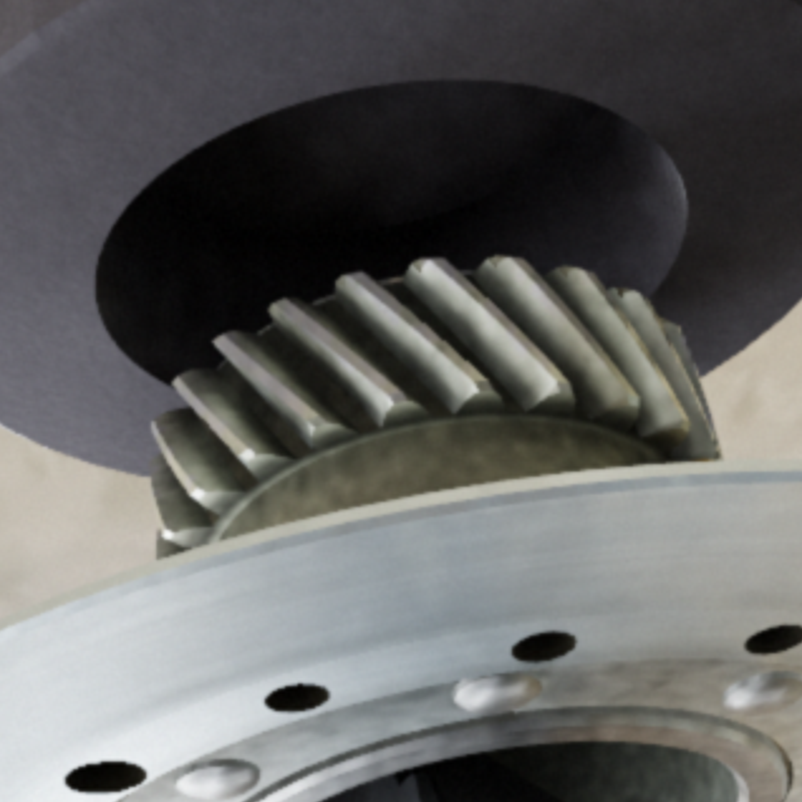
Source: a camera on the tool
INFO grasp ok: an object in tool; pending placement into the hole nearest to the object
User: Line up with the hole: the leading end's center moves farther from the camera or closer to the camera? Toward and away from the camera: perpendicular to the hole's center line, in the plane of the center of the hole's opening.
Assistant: closer
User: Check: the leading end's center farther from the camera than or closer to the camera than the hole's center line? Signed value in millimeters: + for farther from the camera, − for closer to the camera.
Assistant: 12.6
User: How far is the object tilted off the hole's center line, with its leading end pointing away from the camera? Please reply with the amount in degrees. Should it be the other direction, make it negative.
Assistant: 6.2
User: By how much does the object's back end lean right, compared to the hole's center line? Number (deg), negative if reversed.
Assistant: -0.1
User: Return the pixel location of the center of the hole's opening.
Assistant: (394, 274)
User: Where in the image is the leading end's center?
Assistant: (422, 415)
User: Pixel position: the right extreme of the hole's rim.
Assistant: (686, 222)
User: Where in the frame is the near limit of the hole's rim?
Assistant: (361, 87)
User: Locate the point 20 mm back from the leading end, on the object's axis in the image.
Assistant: (458, 618)
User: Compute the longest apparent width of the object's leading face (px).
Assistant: 537
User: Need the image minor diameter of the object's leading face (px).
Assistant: 298
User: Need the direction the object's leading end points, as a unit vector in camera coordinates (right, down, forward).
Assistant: [-0.14, -0.84, 0.53]
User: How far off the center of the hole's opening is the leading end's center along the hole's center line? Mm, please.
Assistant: 6.8 mm
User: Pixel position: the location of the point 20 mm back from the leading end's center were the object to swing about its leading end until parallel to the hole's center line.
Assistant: (460, 629)
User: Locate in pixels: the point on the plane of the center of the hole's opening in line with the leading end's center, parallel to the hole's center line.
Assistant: (410, 348)
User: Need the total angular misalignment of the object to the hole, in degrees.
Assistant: 6.2
